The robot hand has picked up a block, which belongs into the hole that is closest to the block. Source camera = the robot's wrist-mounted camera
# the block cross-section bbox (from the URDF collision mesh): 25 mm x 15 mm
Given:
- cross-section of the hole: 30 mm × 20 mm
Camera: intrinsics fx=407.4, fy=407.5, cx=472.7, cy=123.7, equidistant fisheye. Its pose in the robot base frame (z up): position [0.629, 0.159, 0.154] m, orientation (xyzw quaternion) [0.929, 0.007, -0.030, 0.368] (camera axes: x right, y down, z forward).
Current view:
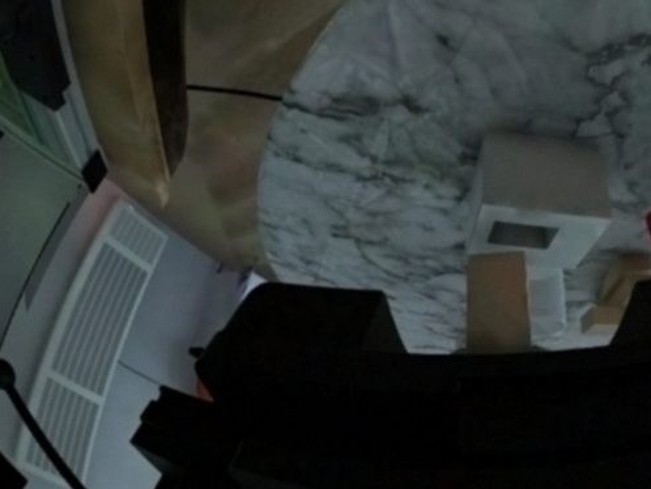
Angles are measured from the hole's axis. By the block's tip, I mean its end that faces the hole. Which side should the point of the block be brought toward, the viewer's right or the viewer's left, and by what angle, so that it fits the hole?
The viewer's right, 3°
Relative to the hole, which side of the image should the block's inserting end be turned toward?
Right
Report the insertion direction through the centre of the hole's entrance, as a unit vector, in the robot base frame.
[0.00, 0.00, -1.00]
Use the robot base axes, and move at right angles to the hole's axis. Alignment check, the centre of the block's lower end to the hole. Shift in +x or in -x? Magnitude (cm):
1.10 cm +x
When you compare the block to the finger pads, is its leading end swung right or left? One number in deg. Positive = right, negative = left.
0
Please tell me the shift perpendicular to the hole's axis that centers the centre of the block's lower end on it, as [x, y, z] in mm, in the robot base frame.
[11.0, 1.0, 0.0]
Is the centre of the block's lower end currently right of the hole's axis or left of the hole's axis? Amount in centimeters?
1.10 cm left
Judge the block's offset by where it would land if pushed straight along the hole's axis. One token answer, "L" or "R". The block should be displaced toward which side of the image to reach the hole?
R
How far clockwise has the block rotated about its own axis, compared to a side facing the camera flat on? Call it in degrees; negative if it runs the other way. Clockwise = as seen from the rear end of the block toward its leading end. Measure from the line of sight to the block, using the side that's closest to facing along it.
-5
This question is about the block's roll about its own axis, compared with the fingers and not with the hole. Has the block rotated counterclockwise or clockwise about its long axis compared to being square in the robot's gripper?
counterclockwise
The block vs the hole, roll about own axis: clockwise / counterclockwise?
counterclockwise
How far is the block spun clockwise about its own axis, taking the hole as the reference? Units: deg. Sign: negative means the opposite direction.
-18
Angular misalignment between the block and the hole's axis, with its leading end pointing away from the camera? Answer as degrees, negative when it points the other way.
2
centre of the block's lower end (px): [497, 260]
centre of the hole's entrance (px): [522, 236]
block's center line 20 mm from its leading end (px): [498, 300]
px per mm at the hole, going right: 2.2
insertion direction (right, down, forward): [0.06, -0.68, 0.73]
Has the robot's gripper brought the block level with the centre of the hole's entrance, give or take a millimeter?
no
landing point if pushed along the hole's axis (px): [498, 236]
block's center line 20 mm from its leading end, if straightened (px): [496, 301]
